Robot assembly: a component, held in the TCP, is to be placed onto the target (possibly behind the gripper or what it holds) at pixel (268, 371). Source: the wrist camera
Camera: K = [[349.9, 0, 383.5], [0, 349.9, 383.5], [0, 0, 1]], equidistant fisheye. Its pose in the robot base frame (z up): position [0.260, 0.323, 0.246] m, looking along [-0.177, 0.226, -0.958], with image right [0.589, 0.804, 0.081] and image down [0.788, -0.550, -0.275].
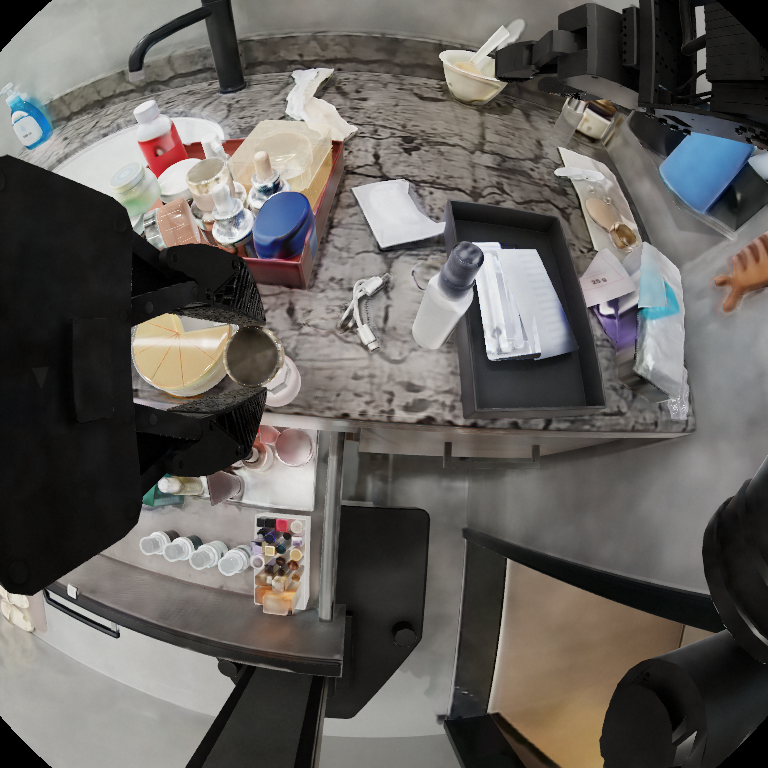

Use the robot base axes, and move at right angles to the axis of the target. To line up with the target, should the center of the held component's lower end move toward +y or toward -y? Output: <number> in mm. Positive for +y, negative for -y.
0.7
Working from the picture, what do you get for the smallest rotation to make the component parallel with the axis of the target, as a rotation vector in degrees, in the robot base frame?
[-10, -18, 0]
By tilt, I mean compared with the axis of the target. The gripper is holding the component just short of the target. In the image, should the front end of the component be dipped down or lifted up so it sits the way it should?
down
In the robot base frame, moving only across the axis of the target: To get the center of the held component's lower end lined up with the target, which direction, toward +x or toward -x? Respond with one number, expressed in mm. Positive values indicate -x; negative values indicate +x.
0.7
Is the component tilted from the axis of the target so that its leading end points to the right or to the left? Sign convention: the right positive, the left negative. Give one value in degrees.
-2
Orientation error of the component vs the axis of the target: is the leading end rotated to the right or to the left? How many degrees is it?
2° left
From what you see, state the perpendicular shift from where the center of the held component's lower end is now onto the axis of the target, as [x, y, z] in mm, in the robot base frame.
[-0.7, 0.7, 0.0]
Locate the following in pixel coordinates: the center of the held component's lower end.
x=256, y=356
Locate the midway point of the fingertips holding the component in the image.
x=259, y=356
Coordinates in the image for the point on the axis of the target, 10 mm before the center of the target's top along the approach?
x=264, y=366
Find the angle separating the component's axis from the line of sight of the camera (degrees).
14
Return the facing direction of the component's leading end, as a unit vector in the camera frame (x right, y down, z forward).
[-0.12, -0.09, 0.99]
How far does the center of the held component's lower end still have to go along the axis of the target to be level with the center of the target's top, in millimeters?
30.1 mm
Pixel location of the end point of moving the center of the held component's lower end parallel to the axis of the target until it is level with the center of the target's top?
x=268, y=372
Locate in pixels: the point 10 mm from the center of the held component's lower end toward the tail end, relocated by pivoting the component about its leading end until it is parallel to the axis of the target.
x=251, y=350
